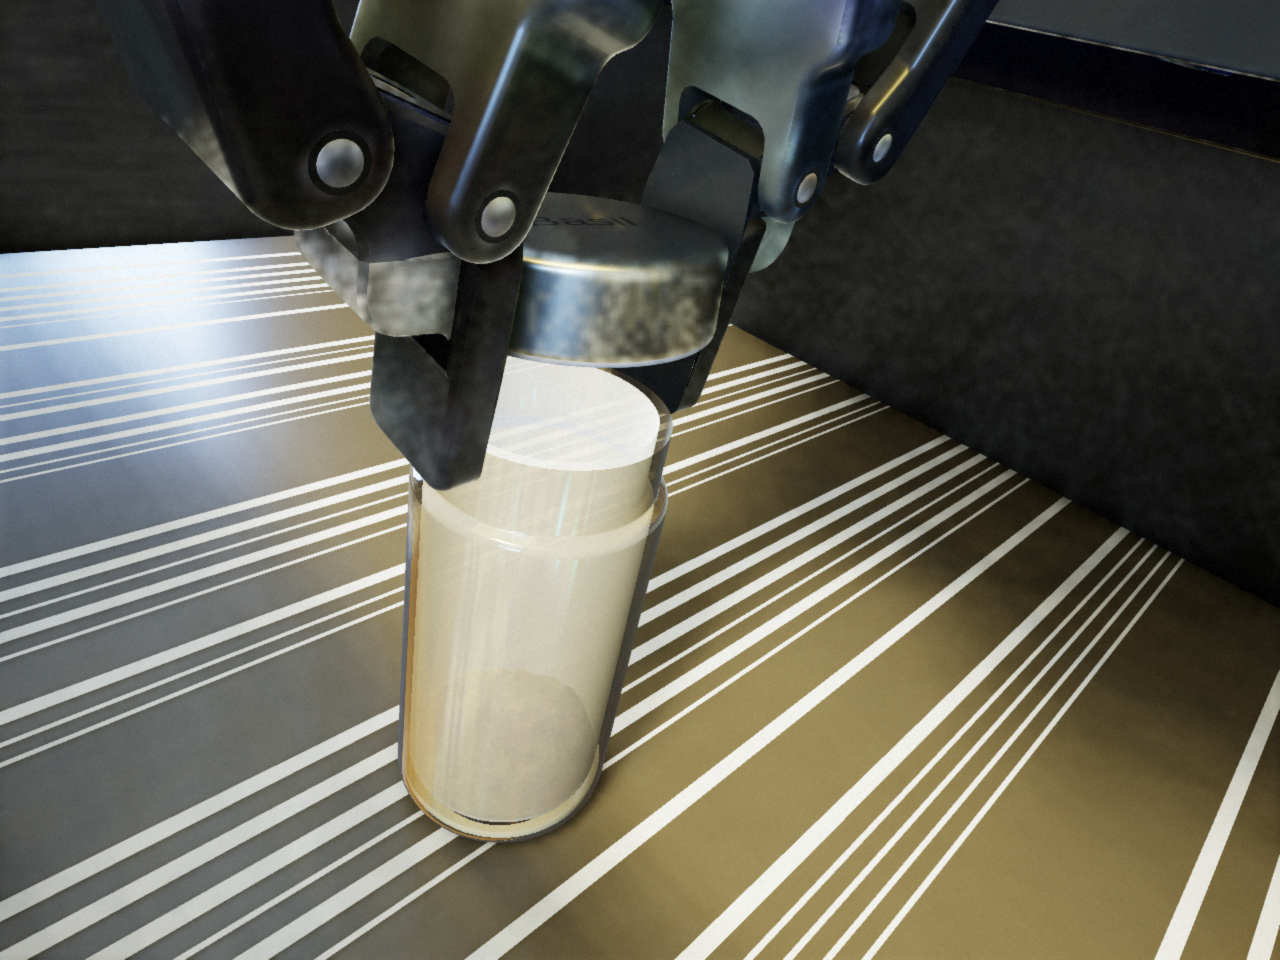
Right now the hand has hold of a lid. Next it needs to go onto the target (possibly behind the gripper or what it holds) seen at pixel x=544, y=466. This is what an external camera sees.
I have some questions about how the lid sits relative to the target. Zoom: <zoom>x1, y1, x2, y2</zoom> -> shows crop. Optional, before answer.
<zoom>210, 110, 750, 650</zoom>
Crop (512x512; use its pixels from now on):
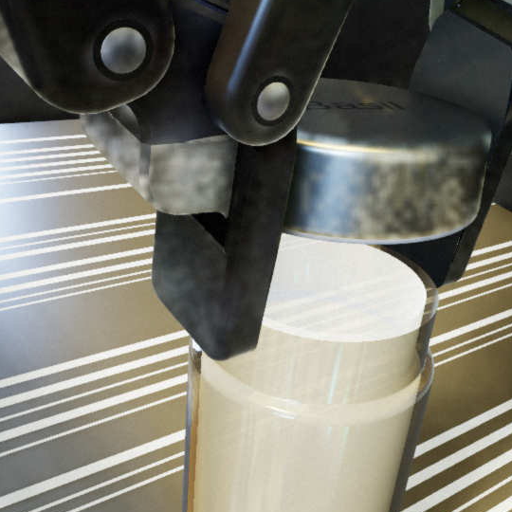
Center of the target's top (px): (316, 338)
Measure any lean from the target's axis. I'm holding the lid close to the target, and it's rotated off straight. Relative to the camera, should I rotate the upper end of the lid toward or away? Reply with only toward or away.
toward
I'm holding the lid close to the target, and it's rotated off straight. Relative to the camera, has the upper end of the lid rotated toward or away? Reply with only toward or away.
away
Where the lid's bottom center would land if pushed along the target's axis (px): (323, 332)
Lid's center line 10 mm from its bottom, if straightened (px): (353, 132)
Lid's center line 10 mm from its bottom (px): (349, 131)
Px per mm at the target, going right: 5.6
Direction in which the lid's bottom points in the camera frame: [-0.12, 0.86, 0.49]
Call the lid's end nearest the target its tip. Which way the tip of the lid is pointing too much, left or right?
It points too much to the right.
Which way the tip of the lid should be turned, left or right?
It should be turned to the left.
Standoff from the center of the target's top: 27.0 mm
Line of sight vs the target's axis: 58°
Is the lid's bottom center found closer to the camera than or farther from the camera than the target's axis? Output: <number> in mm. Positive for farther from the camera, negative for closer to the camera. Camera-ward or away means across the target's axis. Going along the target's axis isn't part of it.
2.2
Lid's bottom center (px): (344, 192)
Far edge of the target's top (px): (325, 282)
